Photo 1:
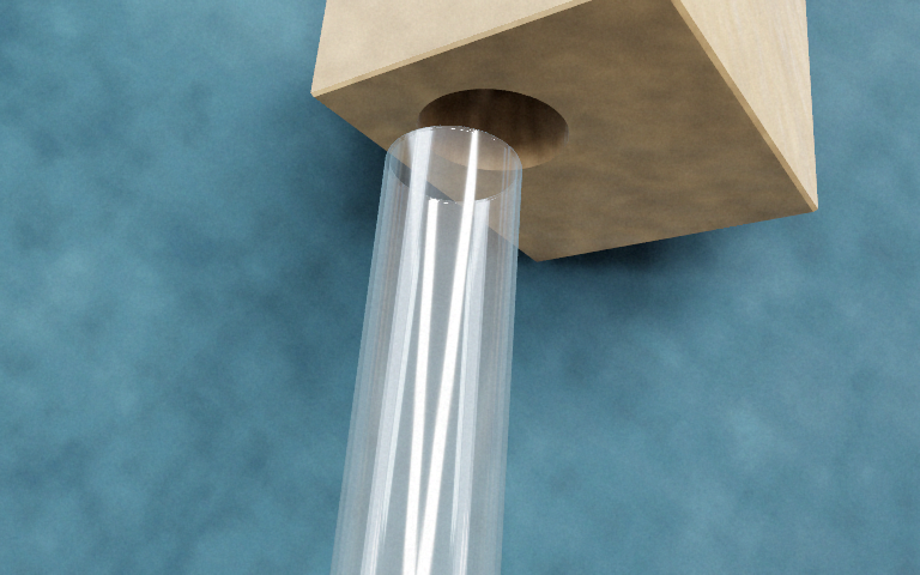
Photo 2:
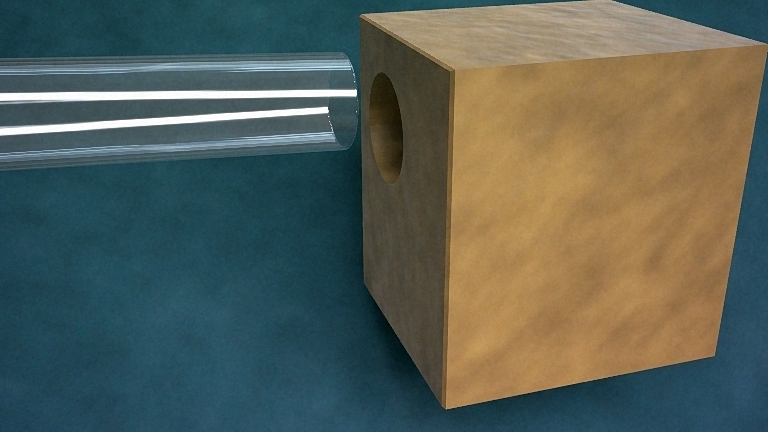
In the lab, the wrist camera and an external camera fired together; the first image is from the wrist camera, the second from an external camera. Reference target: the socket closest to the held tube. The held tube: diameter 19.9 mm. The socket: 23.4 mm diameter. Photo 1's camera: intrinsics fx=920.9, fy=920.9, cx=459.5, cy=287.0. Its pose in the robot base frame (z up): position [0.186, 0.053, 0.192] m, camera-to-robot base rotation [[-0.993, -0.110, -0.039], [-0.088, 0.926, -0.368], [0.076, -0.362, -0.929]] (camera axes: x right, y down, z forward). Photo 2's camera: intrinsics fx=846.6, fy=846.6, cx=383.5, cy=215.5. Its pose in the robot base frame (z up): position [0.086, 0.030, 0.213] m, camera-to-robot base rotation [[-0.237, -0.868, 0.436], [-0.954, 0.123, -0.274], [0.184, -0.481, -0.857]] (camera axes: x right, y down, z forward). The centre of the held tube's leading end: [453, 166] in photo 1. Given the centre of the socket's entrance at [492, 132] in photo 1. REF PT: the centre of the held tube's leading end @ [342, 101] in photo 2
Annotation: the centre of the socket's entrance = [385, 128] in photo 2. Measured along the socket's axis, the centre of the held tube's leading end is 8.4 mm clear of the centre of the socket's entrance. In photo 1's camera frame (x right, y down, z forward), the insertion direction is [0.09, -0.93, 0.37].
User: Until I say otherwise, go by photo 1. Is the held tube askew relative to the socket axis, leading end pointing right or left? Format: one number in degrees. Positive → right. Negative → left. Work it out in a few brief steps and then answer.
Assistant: Leading end at [453, 166]
50 mm back along its center line: [421, 509]
If it were straight, that would be at [417, 515]
The difference has a component of 4.3 px right
At about 8.11 px/mm, that's 4.3 / 8.11 = 0.5 mm
Its back end leans asin(0.5 / 50) = 1° that way, so its leading end points left
=> -1
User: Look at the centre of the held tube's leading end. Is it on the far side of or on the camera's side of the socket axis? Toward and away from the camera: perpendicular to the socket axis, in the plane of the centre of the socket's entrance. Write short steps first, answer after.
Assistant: Photo 1: leading end at [453, 166], socket at [492, 132]
Photo 2: leading end at [342, 101], socket at [385, 128]
Let g be the gap along the axis, d the offset away from photo 1's camera, and s the offset to the right in photo 1
s ≈ -5.3 mm
In photo 1 it looks 5.2 mm out along the axis: 0.85 g + 0.52 d + 0.01 s = 5.2
In photo 2 it looks -6.5 mm across the axis (down is positive): 0.58 d + 0.81 s = -6.5
Solving: g = 8.5 mm, d = -3.8 mm
=> camera's side
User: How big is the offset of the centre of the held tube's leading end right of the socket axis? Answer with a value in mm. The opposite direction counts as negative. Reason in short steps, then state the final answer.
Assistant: Leading end at [453, 166], socket at [492, 132]
Gap along the axis ≈ 8.4 mm
Pushed straight in, it lands at [458, 116]
Its miss has a component of 34.9 px left
Scale that way ≈ 6.64 px/mm
Offset = 34.9 / 6.64 = 5.3 mm
=> -5.3
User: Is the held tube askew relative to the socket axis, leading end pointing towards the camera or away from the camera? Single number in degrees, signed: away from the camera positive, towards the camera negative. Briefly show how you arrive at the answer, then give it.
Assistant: Leading end at [453, 166]
50 mm back along its center line: [421, 509]
If it were straight, that would be at [417, 515]
The difference has a component of 4.9 px towards the camera
At about 1.13 px/mm, that's 4.9 / 1.13 = 4.3 mm
Its back end leans asin(4.3 / 50) = 5° that way, so its leading end points away from the camera
=> 5
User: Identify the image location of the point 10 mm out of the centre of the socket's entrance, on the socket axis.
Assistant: [487, 190]
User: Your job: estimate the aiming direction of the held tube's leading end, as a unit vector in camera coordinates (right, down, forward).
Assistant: [0.07, -0.89, 0.45]
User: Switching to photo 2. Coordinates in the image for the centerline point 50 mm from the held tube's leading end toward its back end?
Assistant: [84, 111]
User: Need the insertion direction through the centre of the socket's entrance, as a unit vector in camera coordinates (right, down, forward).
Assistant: [0.95, -0.12, 0.27]
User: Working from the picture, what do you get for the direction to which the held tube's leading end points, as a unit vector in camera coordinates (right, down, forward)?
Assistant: [0.93, -0.09, 0.35]
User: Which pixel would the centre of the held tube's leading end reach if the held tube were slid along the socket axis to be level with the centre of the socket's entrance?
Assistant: [382, 97]
